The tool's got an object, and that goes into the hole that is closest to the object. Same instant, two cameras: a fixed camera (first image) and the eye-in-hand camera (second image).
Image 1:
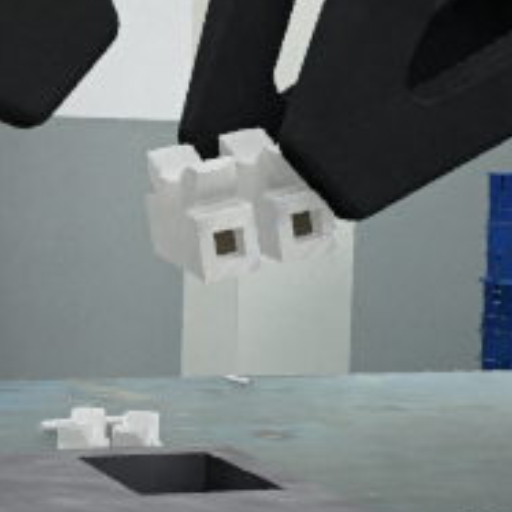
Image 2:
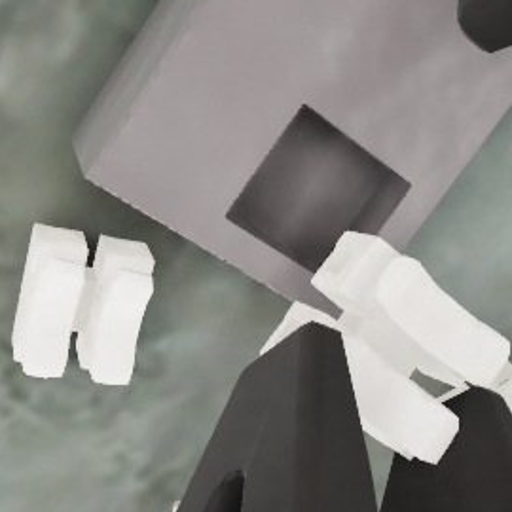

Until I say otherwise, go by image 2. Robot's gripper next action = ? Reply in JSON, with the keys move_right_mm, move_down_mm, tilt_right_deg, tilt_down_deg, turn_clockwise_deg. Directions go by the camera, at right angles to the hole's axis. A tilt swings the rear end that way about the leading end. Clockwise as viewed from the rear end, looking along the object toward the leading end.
{"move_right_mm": 4.6, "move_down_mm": -7.4, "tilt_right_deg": -5, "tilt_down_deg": 15, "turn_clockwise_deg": -6}

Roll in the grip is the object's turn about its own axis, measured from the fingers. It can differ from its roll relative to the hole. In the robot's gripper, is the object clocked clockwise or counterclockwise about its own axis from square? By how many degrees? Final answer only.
15° clockwise
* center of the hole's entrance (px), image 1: (176, 472)
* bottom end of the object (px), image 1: (242, 253)
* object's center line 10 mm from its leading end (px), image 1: (230, 175)
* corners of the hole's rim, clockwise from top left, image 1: (75, 456), (206, 452), (286, 488), (140, 495)
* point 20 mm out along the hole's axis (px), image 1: (181, 310)
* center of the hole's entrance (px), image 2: (321, 200)
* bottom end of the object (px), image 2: (361, 338)
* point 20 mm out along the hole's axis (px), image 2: (376, 252)
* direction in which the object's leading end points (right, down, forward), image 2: [-0.41, -0.18, 0.89]
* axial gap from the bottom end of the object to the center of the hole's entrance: 2.7 cm
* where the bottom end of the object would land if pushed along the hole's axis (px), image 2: (291, 254)
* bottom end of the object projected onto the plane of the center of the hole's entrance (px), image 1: (235, 467)

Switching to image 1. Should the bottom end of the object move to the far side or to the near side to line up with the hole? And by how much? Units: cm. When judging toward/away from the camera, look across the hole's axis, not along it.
0.5 cm to the near side
